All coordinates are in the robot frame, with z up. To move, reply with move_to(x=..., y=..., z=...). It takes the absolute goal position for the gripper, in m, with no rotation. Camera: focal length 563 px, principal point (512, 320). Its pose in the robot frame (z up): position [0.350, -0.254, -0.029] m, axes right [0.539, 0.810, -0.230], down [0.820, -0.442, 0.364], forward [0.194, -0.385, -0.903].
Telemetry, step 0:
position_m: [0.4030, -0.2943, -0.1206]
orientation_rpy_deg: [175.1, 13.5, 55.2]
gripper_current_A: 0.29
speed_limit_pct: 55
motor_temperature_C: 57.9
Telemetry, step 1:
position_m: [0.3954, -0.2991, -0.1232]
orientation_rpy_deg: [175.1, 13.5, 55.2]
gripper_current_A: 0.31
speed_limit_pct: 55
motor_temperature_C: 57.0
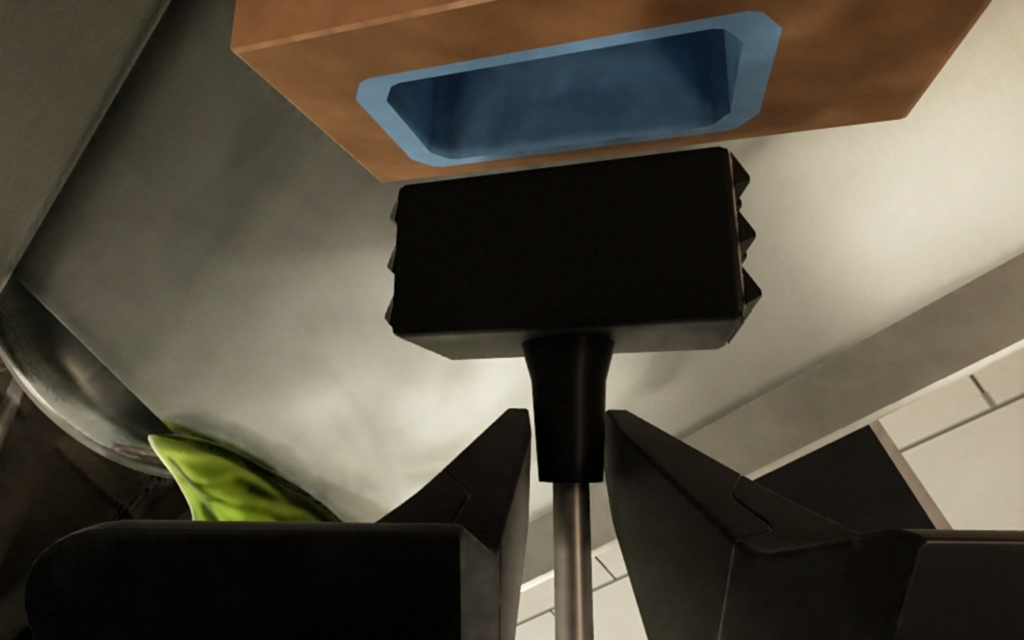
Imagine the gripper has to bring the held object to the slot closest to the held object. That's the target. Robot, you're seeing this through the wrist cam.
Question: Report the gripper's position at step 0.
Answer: [0.4030, -0.2943, -0.1206]
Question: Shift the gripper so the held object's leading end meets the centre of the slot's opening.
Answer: move_to(x=0.3797, y=-0.2919, z=-0.1321)
